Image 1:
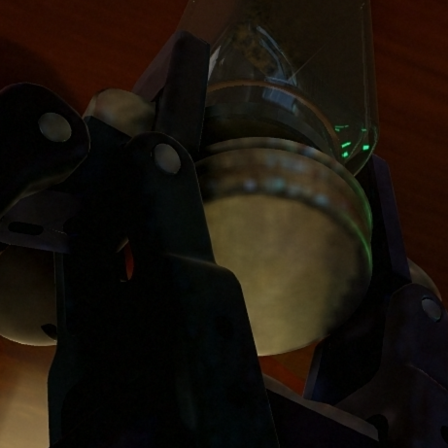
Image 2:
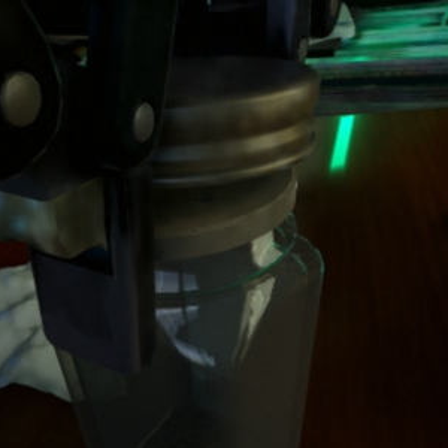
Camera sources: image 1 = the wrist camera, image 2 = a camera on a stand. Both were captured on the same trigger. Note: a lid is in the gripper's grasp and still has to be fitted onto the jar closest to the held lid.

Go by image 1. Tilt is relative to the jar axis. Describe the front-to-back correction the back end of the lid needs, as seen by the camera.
Leaning toward the camera
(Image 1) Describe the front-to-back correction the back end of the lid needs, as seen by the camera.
Leaning toward the camera
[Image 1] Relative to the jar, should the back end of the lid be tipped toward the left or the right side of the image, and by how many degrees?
Toward the left side, 4 degrees
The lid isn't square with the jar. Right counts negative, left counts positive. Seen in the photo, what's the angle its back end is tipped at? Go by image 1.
-4°
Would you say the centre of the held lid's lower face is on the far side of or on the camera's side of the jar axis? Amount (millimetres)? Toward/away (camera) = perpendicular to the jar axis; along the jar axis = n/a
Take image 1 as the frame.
Far side, 1 mm
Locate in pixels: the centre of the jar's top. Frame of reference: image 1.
(238,210)
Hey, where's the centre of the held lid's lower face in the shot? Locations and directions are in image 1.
(255,233)
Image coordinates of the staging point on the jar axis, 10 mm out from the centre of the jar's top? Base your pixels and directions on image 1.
(233,244)
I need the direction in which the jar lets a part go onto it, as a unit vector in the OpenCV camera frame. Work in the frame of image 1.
[0.08, -0.56, 0.83]
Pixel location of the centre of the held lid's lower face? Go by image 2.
(176,144)
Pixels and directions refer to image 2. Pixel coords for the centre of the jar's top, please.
(173,179)
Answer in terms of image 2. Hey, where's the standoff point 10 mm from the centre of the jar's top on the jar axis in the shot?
(167,125)
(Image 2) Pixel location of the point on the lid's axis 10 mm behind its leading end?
(175,87)
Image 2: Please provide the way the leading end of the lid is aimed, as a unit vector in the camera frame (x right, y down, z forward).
[0.07, 0.85, 0.53]
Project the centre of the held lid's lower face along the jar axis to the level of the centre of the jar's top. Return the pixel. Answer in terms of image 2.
(179,170)
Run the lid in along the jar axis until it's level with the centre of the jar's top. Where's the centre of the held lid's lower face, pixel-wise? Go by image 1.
(256,217)
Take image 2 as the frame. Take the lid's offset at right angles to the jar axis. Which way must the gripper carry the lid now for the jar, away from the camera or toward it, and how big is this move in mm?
Toward the camera, 4 mm.
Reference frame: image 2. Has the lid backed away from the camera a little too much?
Yes
